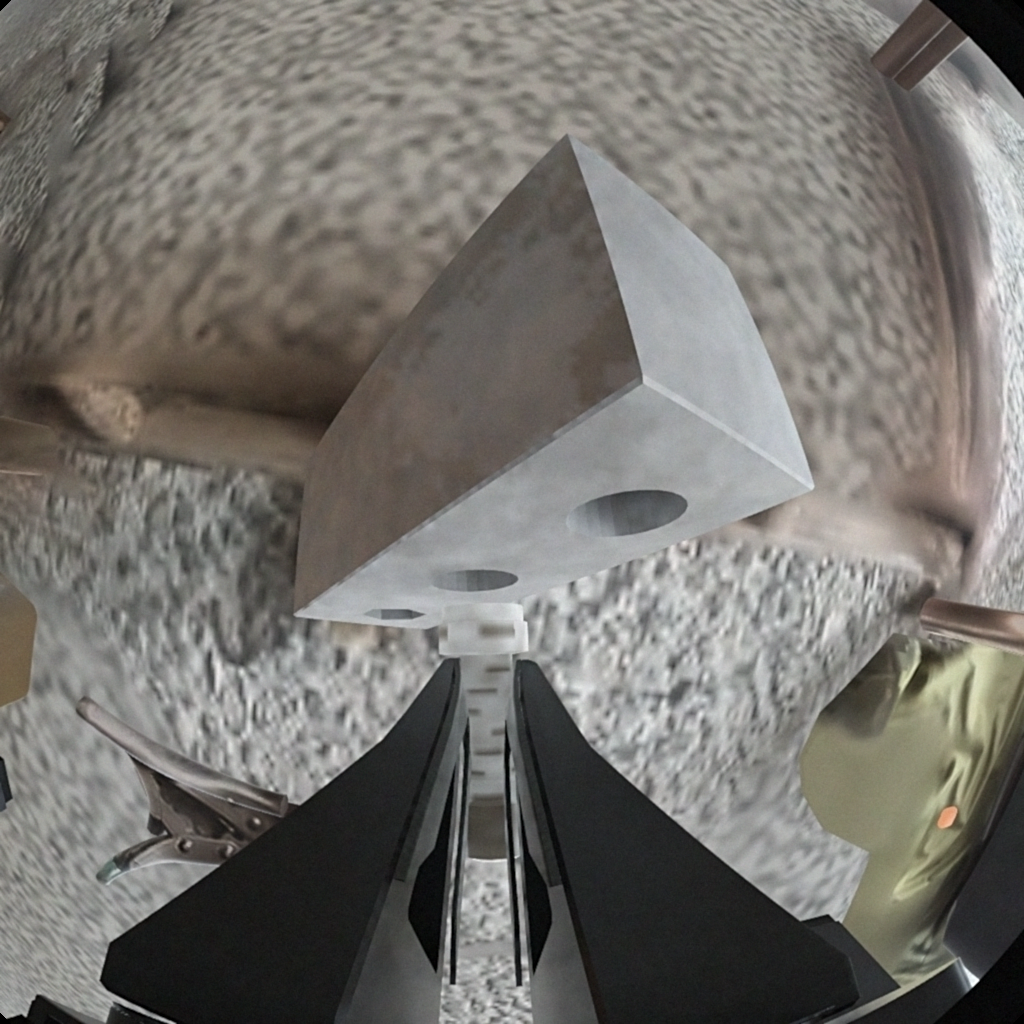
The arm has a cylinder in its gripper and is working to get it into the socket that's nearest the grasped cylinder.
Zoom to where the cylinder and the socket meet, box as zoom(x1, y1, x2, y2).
zoom(240, 474, 790, 1024)
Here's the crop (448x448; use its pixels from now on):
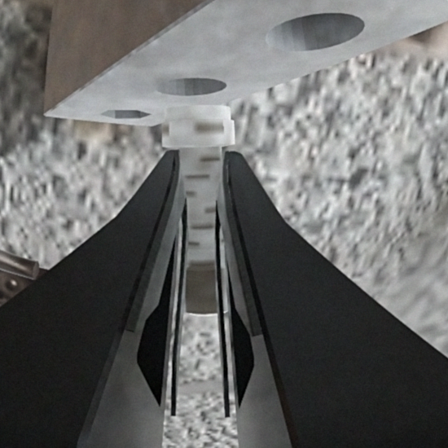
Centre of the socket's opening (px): (190, 87)
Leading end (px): (197, 107)
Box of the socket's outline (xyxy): [154, 77, 227, 95]
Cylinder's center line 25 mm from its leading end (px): (201, 203)
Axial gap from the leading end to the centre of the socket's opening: 7.1 mm
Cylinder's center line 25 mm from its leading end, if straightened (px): (202, 203)
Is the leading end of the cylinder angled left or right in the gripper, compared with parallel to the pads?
Left
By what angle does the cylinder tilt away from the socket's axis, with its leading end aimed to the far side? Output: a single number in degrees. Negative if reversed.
-4
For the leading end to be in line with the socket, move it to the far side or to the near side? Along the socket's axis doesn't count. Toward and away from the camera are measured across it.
Far side
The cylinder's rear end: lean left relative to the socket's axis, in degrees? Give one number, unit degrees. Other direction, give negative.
0
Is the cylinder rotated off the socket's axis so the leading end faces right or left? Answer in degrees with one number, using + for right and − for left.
0
